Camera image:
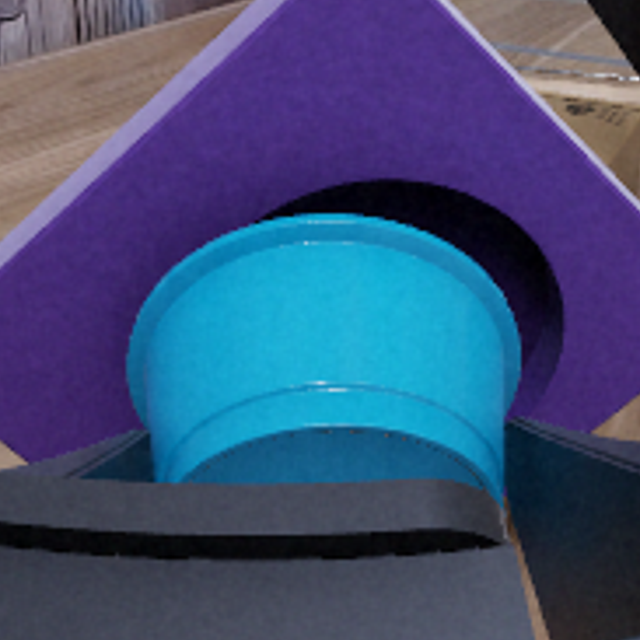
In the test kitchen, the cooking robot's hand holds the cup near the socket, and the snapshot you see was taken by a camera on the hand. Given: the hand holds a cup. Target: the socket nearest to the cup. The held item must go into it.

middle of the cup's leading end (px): (324,376)
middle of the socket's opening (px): (379,349)
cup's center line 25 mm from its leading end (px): (328,466)
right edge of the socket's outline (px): (564,326)
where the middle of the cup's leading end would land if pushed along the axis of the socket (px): (323,352)
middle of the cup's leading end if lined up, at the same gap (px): (382,373)

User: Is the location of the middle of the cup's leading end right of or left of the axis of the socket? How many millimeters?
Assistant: left, 11.1 mm

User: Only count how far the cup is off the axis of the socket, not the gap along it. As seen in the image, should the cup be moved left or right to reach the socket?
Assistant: Right

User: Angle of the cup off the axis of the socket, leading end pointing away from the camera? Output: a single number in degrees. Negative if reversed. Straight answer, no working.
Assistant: -6

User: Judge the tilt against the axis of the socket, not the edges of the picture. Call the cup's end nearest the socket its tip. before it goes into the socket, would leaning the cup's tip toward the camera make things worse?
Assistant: yes
